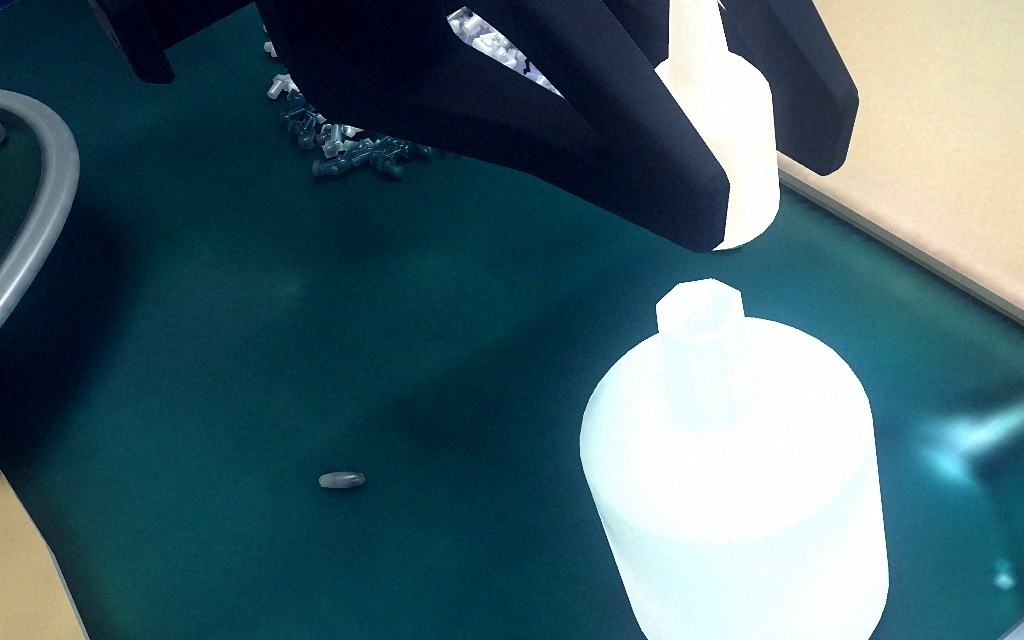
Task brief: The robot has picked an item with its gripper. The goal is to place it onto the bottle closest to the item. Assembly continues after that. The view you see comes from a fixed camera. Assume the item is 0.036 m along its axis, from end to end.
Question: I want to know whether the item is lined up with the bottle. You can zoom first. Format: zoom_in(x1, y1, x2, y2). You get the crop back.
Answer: zoom_in(410, 0, 980, 570)
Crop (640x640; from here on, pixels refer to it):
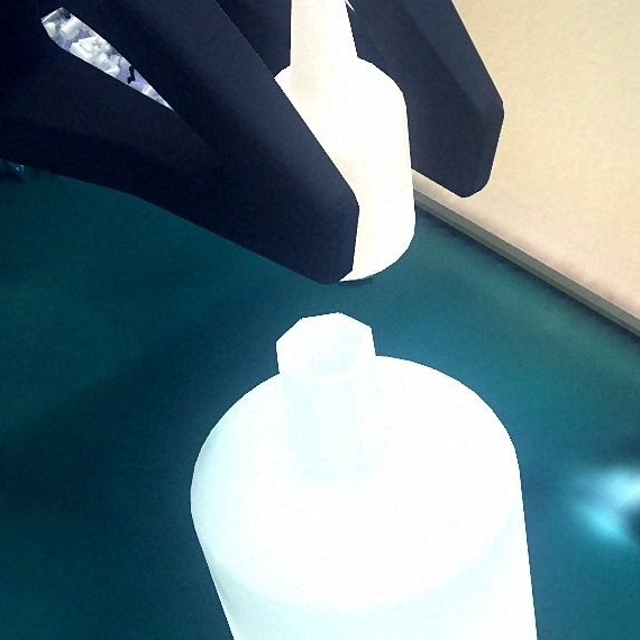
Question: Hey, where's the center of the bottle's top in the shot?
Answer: [325, 348]
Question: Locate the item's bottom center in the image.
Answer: [340, 225]
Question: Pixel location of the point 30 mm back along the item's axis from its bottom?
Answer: [329, 25]
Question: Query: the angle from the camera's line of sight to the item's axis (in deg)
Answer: 42°
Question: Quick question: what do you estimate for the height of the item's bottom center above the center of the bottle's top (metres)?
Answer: 0.0209 m
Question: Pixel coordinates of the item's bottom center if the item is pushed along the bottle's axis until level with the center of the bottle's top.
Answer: [360, 349]
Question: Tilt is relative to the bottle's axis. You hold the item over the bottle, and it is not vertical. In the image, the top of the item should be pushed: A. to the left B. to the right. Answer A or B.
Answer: A
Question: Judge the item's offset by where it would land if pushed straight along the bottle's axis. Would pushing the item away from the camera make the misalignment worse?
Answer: No
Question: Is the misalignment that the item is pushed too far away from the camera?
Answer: No
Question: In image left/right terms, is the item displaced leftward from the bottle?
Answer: No
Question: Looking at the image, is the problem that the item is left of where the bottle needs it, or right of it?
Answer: It's right of it.
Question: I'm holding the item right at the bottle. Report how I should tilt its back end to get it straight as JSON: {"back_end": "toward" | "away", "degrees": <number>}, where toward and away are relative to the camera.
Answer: {"back_end": "away", "degrees": 8}
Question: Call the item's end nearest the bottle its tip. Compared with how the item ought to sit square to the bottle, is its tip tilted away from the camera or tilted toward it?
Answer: Away from the camera
